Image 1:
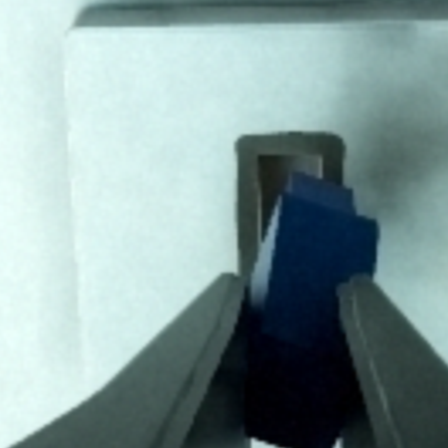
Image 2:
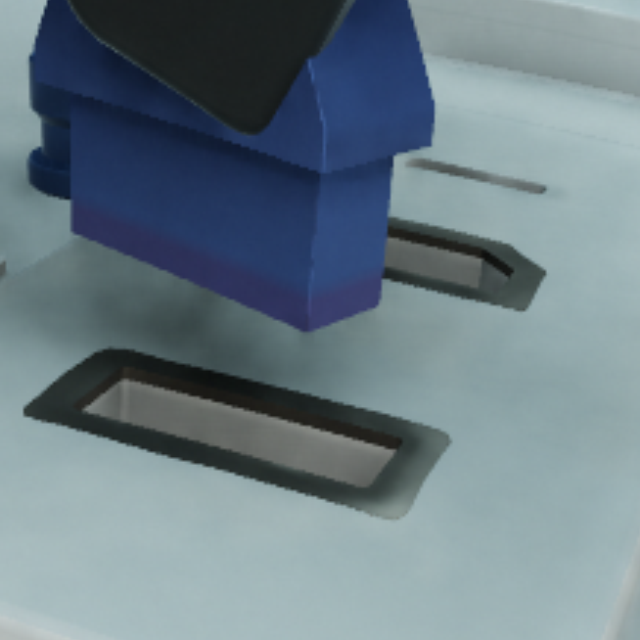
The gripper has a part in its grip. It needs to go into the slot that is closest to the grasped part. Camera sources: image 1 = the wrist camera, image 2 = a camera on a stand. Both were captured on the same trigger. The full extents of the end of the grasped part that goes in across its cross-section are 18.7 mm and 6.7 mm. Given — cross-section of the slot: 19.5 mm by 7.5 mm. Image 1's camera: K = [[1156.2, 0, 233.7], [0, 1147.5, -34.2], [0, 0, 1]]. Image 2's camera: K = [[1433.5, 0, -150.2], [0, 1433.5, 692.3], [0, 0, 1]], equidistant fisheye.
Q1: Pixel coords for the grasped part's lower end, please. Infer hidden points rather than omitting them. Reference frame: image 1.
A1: (295,256)
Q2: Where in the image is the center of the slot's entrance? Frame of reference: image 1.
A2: (291,234)
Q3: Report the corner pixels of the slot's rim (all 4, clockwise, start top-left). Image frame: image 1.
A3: (255,154), (322,153), (325,312), (260,313)
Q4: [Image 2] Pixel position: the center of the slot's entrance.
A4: (237,422)
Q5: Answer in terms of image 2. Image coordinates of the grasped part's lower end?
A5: (219,266)
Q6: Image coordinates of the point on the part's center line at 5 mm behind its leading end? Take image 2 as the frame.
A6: (224,186)
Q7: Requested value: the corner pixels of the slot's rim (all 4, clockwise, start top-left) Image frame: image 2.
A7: (67,408), (122,364), (406,438), (368,490)
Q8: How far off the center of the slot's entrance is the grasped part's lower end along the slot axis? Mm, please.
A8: 9 mm
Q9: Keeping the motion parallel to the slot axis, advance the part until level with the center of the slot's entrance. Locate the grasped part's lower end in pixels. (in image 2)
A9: (211,411)
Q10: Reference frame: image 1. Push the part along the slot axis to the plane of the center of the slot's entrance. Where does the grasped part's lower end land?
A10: (295,219)
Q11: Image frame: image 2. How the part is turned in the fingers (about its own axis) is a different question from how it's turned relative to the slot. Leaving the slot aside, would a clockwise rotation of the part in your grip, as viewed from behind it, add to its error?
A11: Yes
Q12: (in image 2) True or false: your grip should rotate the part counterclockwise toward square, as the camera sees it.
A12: True
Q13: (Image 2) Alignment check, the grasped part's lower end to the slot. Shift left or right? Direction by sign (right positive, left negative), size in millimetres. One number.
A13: 2
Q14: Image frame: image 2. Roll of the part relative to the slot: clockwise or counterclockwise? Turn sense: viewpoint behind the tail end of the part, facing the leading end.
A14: clockwise
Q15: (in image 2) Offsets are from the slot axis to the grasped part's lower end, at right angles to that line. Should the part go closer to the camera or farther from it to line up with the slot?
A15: Closer
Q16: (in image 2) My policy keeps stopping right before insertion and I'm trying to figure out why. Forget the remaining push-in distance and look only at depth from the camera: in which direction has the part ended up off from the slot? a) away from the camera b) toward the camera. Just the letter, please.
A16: a
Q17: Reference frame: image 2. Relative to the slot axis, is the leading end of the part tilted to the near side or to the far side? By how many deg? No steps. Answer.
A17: far side, 1°
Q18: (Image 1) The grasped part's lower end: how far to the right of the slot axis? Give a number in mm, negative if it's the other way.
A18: 0
